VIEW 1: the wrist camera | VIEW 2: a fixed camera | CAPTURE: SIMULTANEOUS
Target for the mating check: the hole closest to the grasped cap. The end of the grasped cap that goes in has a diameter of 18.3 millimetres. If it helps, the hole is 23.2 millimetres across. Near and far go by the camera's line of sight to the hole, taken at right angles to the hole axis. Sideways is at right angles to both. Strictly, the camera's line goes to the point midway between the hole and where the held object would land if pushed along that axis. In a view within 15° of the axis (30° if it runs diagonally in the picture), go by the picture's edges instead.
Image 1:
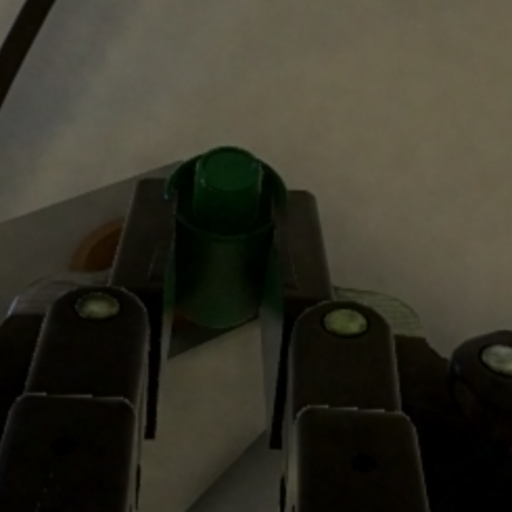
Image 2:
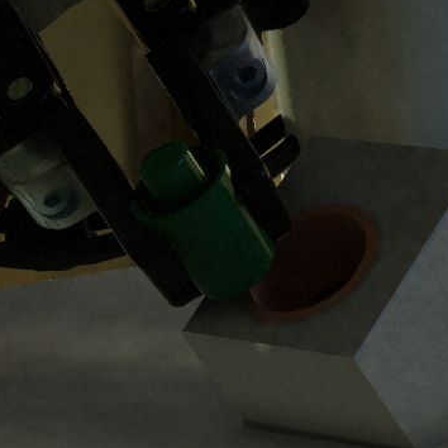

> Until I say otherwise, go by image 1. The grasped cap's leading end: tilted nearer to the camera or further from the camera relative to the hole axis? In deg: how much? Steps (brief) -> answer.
If it were straight, the grasped cap would be seen about 44° from end-on
It's seen about 39° from end-on
Its back end leans 44 - 39 = 5° nearer to the camera, so its leading end points further from the camera
Answer: Further, 5°
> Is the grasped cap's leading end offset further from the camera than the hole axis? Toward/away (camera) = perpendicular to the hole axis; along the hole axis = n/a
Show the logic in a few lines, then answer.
Image 1: leading end at [217, 289], hole at [152, 269]
Image 2: leading end at [237, 268], hole at [307, 262]
Let g be the gap along the axis, d the offset away from image 1's camera, and s the offset to the right in image 1
s ≈ 10.9 mm
In image 1 it looks -2.8 mm out along the axis: 0.7 g + 0.71 d - 0.03 s = -2.8
In image 2 it looks 6.1 mm out along the axis: 0.79 g - 0.61 d - 0.01 s = 6.1
Solving: g = 2.9 mm, d = -6.4 mm
Answer: No
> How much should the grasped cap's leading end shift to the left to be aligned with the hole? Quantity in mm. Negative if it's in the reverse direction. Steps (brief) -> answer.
Leading end at [217, 289], hole at [152, 269]
Gap along the axis ≈ 3.0 mm
Pushed straight in, it lands at [216, 301]
Its miss has a component of 65.8 px to the right
Scale that way ≈ 6.02 px/mm
Offset = 65.8 / 6.02 = 10.9 mm
Answer: 10.9
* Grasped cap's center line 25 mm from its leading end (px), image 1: [228, 179]
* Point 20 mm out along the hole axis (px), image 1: [158, 178]
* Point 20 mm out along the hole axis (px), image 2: [256, 187]
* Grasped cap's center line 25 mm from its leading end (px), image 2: [169, 169]
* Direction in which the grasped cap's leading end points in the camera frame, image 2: [0.46, 0.68, 0.57]
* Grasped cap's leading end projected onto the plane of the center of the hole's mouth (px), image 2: [244, 279]
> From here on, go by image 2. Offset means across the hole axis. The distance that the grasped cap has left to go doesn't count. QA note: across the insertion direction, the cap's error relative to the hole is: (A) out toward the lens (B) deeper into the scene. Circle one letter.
B
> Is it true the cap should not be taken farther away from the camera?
Yes
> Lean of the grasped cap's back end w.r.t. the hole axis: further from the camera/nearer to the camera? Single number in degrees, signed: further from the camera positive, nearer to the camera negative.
4
